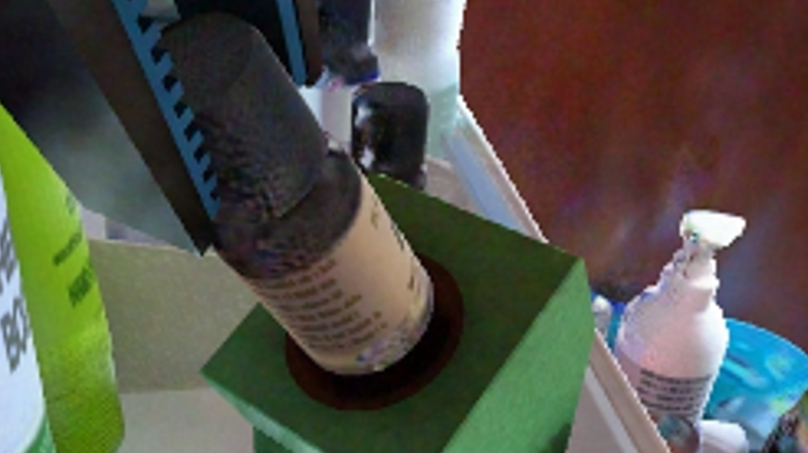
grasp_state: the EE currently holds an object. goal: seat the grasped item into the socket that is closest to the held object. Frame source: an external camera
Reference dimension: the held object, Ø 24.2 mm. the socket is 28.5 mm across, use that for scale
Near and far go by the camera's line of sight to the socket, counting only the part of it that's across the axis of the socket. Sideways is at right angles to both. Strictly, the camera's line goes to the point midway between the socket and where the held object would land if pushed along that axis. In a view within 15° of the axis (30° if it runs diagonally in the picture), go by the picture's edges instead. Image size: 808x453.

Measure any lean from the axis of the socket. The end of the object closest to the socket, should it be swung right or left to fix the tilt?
It should be swung left.
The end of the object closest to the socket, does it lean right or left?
It leans right.
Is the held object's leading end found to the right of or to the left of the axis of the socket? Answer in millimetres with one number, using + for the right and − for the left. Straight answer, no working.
0
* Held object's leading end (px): (369, 315)
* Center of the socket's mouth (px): (372, 325)
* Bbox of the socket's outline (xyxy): [296, 259, 451, 398]
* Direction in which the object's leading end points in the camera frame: [0.29, 0.50, 0.81]
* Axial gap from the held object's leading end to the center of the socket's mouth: 3 mm
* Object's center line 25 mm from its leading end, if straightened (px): (315, 227)
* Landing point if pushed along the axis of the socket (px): (375, 324)
